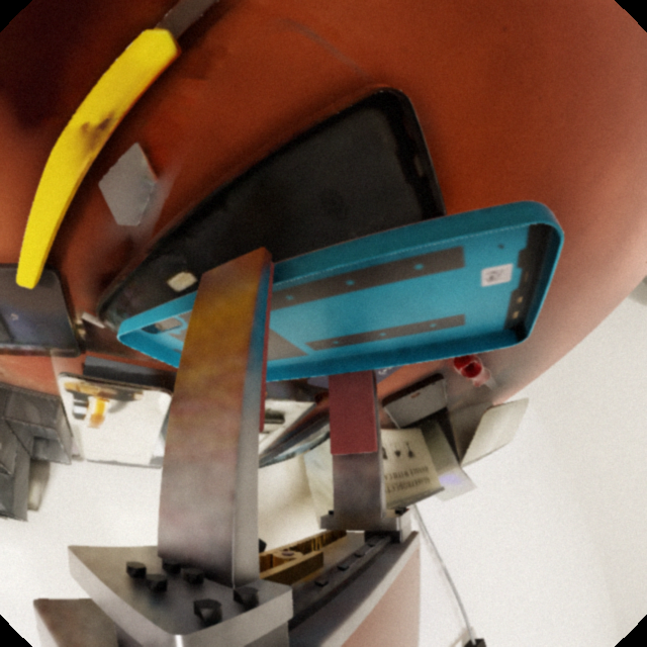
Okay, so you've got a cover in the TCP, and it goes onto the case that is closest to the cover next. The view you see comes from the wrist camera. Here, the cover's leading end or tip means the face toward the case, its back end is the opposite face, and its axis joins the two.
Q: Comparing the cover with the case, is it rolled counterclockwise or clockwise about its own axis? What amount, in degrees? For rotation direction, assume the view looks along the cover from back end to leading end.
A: 1° clockwise

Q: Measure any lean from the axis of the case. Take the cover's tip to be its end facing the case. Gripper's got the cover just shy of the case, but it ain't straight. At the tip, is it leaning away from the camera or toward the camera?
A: Toward

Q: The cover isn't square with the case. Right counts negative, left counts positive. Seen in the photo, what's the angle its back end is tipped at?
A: 18°

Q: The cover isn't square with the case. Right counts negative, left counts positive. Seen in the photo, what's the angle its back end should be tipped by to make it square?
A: -18°

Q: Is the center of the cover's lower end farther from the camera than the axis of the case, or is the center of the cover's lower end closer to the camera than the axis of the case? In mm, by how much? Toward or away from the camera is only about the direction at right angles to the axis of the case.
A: 5.9 mm farther

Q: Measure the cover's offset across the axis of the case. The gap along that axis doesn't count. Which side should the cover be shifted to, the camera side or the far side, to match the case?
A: The camera side, 5.9 mm.

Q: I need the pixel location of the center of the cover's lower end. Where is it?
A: (310, 323)

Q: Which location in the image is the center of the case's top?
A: (265, 264)

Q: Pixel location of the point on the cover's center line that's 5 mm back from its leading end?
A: (310, 335)

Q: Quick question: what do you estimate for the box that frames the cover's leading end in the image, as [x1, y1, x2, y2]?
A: [116, 191, 552, 372]

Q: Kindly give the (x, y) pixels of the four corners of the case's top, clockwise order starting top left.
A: (87, 317), (402, 75), (451, 228), (201, 377)

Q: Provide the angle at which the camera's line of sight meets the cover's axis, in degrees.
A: 64

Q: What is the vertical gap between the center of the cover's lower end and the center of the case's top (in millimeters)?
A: 33.8

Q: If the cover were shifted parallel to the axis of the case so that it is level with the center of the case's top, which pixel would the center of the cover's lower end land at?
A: (292, 267)
